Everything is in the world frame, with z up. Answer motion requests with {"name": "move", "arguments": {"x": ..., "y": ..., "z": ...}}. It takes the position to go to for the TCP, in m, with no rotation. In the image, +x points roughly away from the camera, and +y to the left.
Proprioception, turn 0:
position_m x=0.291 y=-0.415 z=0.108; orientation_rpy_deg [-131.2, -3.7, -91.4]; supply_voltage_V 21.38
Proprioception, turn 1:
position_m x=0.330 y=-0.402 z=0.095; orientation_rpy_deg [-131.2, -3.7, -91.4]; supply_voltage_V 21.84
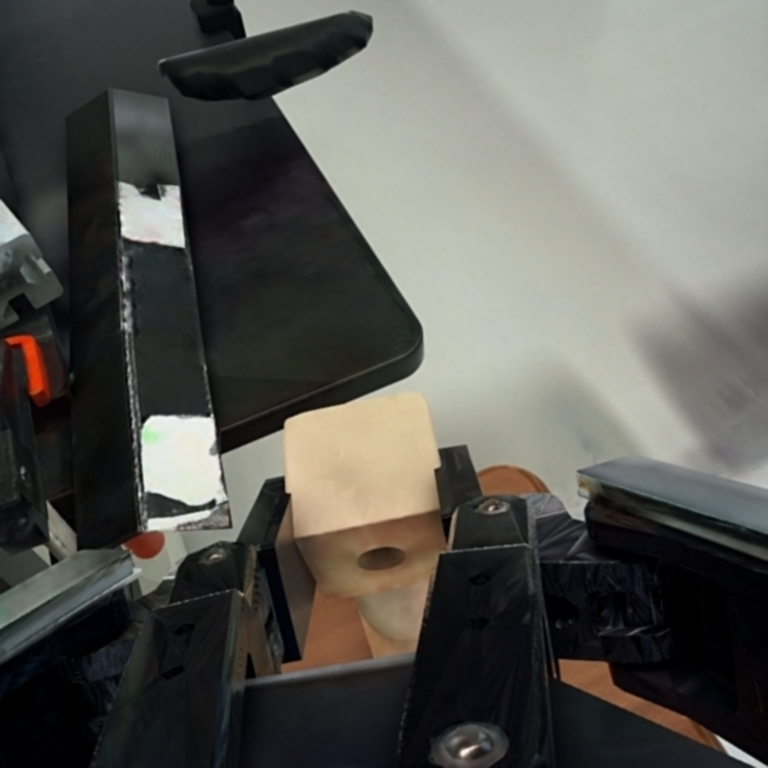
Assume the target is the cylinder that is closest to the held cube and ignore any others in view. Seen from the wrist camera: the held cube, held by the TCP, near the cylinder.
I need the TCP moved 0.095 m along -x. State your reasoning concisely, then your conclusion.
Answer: Now at x=0.330 y=-0.402 z=0.095
Move by x=-0.095 y=0.000 z=0.000
x: 0.330 - 0.095 = 0.235
y: -0.402 + 0.000 = -0.402
z: 0.095 + 0.000 = 0.095
=> {"name": "move", "arguments": {"x": 0.235, "y": -0.402, "z": 0.095}}
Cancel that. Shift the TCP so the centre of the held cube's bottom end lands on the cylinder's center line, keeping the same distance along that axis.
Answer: {"name": "move", "arguments": {"x": 0.327, "y": -0.406, "z": 0.095}}
